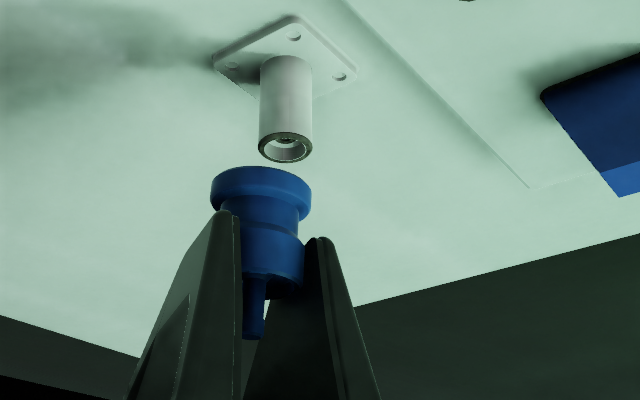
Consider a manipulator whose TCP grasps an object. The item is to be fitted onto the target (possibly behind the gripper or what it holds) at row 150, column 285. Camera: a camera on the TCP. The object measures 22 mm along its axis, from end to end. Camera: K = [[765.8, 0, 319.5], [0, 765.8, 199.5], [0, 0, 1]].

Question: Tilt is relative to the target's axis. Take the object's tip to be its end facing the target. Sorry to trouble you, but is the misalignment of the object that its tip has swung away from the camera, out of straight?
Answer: No
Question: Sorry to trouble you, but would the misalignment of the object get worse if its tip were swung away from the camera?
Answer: No
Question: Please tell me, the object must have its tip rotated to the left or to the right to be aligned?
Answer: To the left.
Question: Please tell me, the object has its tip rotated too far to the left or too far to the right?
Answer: Too far to the right.
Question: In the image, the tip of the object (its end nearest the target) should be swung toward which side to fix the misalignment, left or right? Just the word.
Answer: left
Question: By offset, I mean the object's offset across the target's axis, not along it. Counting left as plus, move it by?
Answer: -3.3 mm
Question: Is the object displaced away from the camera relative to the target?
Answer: No
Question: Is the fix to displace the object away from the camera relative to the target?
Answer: Yes
